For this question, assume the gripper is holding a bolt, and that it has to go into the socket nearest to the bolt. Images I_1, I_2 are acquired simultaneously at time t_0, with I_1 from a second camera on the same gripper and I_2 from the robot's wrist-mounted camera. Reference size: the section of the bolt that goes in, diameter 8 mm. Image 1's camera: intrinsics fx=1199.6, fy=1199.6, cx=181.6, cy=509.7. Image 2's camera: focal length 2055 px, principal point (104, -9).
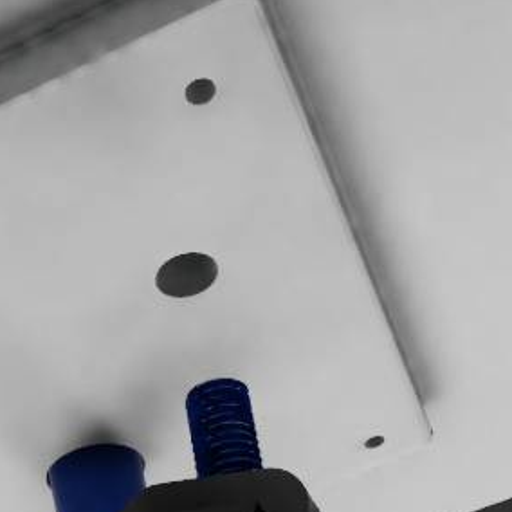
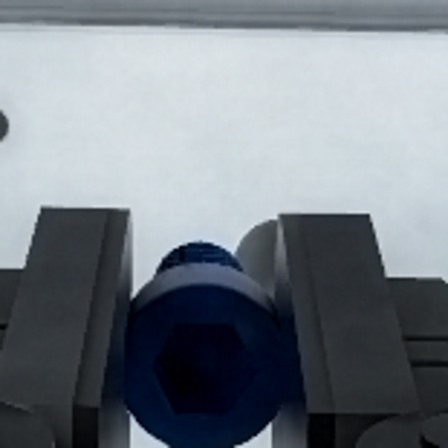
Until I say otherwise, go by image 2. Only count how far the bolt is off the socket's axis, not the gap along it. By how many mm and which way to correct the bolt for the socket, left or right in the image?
7.9 mm right
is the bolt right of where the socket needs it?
no
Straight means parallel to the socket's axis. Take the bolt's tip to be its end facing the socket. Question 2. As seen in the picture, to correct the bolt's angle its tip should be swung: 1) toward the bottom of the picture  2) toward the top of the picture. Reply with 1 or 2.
1
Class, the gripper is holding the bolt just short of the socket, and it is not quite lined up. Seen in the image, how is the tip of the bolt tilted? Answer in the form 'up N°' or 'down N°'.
up 4°
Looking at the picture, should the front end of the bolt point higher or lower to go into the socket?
lower
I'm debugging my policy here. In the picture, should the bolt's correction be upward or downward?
Downward
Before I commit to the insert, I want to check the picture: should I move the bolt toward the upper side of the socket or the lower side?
Move it toward the lower side in the picture.
